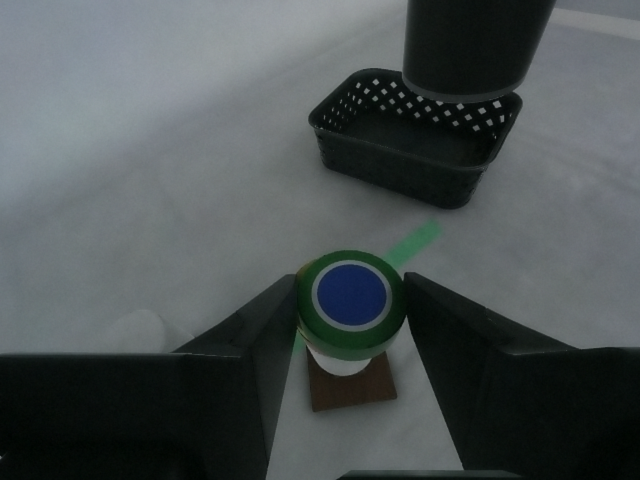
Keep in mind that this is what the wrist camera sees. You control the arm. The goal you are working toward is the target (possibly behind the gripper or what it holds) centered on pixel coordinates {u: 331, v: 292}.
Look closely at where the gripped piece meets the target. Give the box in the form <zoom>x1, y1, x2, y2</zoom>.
<zoom>240, 210, 480, 450</zoom>
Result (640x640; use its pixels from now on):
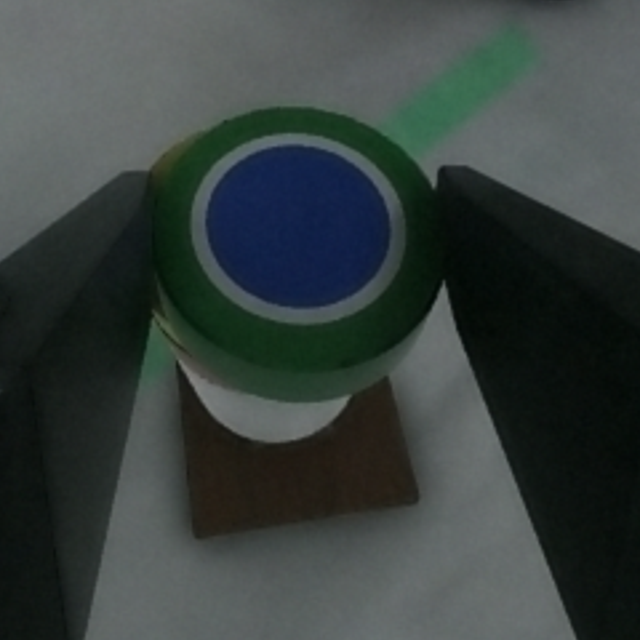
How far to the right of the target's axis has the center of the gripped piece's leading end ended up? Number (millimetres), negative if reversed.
+6.0
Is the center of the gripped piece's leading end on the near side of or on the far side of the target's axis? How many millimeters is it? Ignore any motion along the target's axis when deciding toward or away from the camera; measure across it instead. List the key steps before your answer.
Lower end at (292, 264), target at (245, 221)
Gap along the axis ≈ 6.2 mm
Pushed straight on, it lands at (294, 280)
Its miss has a component of 66.8 px to the near side
Scale that way ≈ 5.89 px/mm
Offset = 66.8 / 5.89 = 11.3 mm
Answer: 11.3 mm to the near side
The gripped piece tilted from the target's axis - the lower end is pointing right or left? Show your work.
Lower end at (292, 264)
10 mm back along its center line: (296, 231)
If it were straight, that would be at (288, 235)
The difference has a component of 8.2 px right
At about 7.24 px/mm, that's 8.2 / 7.24 = 1.1 mm
Its top leans asin(1.1 / 10) = 6° that way, so its lower end points left
Answer: left
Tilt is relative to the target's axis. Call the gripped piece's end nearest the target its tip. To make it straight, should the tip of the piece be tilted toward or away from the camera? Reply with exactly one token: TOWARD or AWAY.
AWAY
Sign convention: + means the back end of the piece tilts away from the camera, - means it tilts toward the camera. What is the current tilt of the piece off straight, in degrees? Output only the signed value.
+3
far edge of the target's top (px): (227, 118)
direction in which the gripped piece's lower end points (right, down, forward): [0.03, 0.64, 0.77]
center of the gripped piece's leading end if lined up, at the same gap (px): (241, 203)
